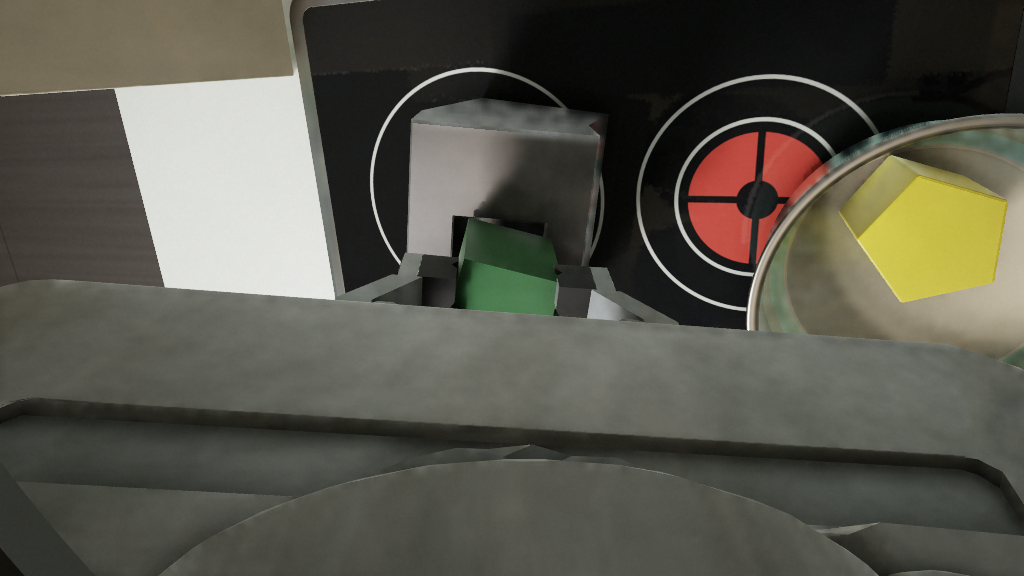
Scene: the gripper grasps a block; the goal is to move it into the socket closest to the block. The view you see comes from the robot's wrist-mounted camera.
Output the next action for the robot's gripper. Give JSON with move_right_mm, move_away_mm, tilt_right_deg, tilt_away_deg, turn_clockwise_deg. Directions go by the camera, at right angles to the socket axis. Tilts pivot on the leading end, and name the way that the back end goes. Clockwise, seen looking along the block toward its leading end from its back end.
{"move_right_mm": 0.1, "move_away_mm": -0.2, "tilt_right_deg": -1, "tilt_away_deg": -1, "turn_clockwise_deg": -10}
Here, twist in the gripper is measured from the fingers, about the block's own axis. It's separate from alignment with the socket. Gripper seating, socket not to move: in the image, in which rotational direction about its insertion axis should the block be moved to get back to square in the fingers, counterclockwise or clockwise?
Counterclockwise
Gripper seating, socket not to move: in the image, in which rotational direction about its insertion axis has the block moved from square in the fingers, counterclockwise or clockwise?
Clockwise
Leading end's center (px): (494, 282)
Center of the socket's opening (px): (495, 280)
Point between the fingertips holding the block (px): (503, 282)
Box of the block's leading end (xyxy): [440, 217, 551, 342]
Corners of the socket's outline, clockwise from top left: (452, 215), (547, 223), (534, 341), (445, 334)
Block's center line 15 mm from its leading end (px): (494, 301)
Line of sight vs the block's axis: 22°
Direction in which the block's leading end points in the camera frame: [-0.03, -0.38, 0.93]
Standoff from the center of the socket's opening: 1 mm
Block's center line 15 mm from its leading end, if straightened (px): (494, 300)
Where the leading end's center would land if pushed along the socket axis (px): (494, 281)
